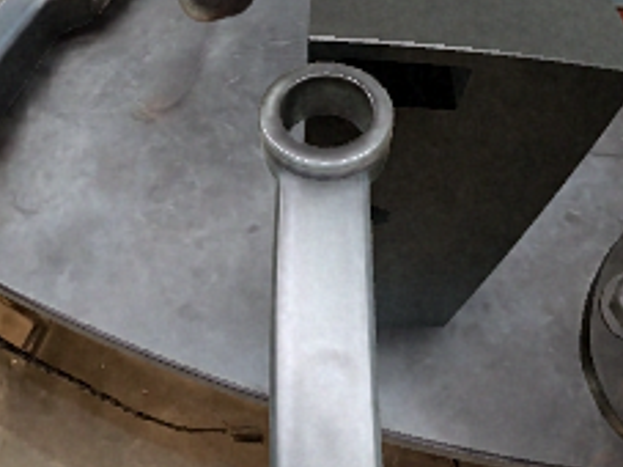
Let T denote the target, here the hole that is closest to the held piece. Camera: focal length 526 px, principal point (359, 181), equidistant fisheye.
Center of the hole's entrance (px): (402, 85)
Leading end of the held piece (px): (327, 80)
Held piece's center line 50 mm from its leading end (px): (322, 415)
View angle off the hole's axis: 48°
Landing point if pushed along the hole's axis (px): (327, 75)
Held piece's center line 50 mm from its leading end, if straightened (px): (325, 416)
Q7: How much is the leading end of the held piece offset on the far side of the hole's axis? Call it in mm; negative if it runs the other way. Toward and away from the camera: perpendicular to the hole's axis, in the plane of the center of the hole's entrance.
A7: -3.2
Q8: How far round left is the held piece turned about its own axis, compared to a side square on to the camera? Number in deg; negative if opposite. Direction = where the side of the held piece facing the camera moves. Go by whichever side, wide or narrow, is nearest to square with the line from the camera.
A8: +1
